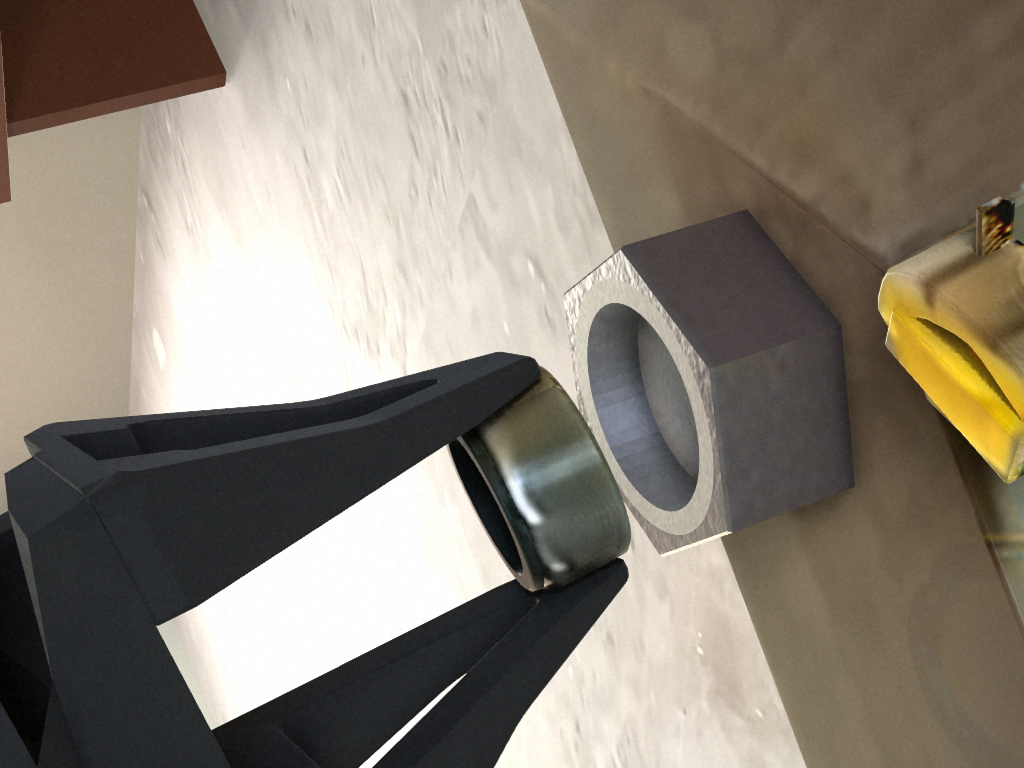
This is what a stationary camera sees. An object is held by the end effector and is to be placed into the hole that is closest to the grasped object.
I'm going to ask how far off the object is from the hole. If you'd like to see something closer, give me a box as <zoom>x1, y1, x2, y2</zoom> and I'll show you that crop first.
<zoom>460, 190, 900, 630</zoom>
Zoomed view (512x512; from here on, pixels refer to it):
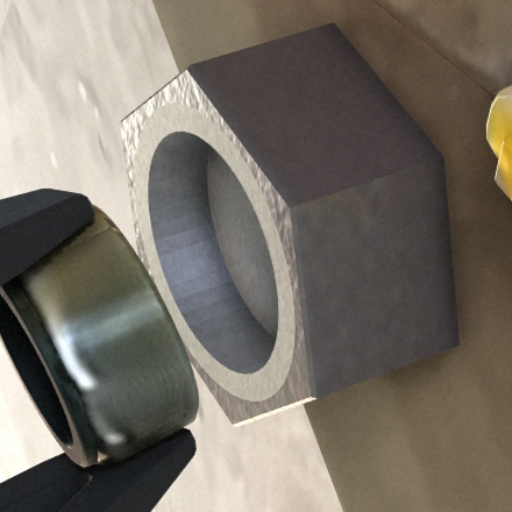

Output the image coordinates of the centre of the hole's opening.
(210, 253)

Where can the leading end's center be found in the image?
(140, 308)

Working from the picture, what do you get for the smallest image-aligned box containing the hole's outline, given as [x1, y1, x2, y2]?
[148, 131, 278, 374]

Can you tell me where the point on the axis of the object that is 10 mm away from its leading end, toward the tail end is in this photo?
(78, 340)

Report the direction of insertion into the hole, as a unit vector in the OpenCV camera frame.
[0.89, -0.28, 0.37]

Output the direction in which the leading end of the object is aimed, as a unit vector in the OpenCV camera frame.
[0.88, -0.44, 0.18]

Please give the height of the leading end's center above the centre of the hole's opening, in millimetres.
17.8

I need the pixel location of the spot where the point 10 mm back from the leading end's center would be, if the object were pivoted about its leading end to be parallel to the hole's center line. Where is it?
(77, 329)

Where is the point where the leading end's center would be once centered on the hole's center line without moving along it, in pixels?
(105, 288)

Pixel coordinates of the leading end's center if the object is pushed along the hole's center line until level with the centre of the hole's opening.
(247, 272)

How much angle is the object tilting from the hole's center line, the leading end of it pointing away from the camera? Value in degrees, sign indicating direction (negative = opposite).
-11

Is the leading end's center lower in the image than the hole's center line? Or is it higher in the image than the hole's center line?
Lower

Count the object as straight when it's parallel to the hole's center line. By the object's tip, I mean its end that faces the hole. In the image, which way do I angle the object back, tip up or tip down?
Tip down

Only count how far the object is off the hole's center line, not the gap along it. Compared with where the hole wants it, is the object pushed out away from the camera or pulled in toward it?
Pulled in
